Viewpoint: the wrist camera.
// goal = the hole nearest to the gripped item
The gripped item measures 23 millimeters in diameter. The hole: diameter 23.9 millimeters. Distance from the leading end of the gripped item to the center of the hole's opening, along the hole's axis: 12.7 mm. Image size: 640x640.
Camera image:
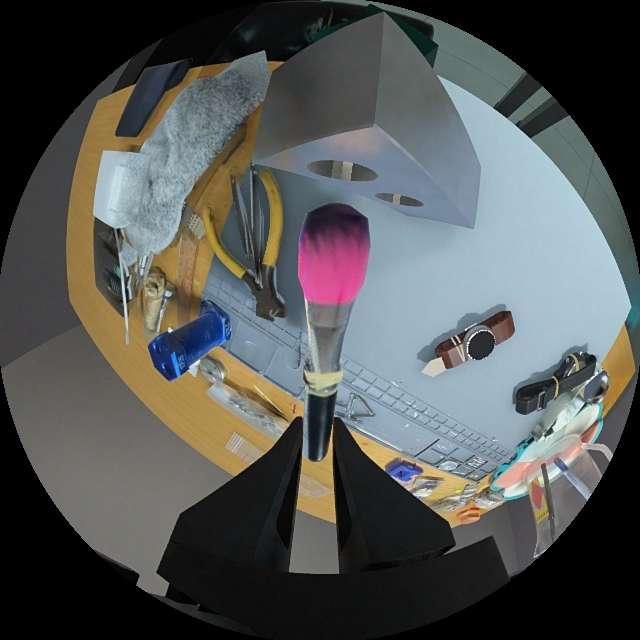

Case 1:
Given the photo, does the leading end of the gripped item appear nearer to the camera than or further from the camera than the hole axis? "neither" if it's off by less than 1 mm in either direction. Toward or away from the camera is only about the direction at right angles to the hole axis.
Nearer
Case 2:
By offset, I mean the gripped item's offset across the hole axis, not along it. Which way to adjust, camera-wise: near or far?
Far.
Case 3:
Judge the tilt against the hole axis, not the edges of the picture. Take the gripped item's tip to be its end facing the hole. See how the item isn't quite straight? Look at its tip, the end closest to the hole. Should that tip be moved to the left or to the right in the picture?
Right
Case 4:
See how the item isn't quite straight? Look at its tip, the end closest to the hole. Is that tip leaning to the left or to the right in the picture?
Left
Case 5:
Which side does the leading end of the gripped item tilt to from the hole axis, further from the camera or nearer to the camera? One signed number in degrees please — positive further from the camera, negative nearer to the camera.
1
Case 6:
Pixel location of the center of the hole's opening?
x=342, y=171
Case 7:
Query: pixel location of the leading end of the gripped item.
x=337, y=204
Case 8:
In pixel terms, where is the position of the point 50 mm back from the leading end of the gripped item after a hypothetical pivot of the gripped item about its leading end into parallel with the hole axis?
x=317, y=344
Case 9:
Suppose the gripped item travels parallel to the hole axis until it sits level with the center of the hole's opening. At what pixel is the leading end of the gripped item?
x=343, y=168
